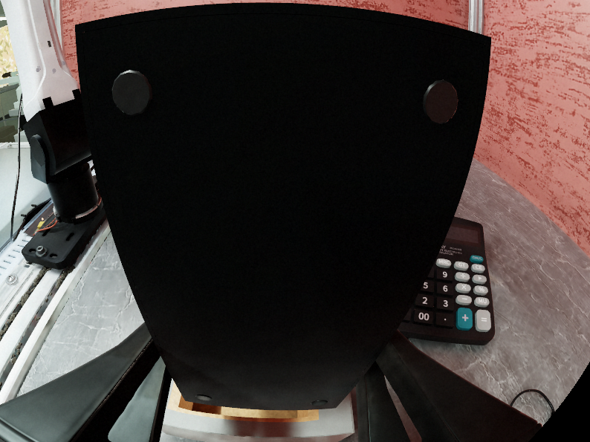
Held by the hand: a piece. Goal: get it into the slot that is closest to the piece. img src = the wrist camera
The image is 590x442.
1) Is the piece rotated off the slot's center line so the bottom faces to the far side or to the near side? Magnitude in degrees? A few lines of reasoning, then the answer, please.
If it were straight, the piece would be seen about 19° from end-on
It's seen about 21° from end-on
Its back end leans 21 - 19 = 2° to the far side, so its bottom points to the near side
=> 2 degrees to the near side
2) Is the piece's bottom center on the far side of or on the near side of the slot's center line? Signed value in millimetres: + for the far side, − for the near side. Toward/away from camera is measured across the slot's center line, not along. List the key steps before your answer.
Bottom at [262, 385], slot at [244, 394]
Gap along the axis ≈ 28.3 mm
Pushed straight in, it lands at [259, 401]
Its miss has a component of 5.7 px to the near side
Scale that way ≈ 1.57 px/mm
Offset = 5.7 / 1.57 = 3.6 mm
=> -3.6
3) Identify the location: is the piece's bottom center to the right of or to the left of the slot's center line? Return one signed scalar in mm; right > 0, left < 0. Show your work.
Bottom at [262, 385], slot at [244, 394]
Gap along the axis ≈ 28.3 mm
Pushed straight in, it lands at [259, 401]
Its miss has a component of 15.8 px right
Scale that way ≈ 1.85 px/mm
Offset = 15.8 / 1.85 = 8.5 mm
=> 8.5
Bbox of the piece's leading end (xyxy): [185, 356, 335, 408]
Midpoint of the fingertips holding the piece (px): [268, 321]
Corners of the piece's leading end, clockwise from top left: [196, 356], [331, 362], [335, 408], [185, 401]
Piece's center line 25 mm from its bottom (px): [265, 365]
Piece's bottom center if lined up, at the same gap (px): [244, 378]
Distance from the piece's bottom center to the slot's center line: 9.2 mm
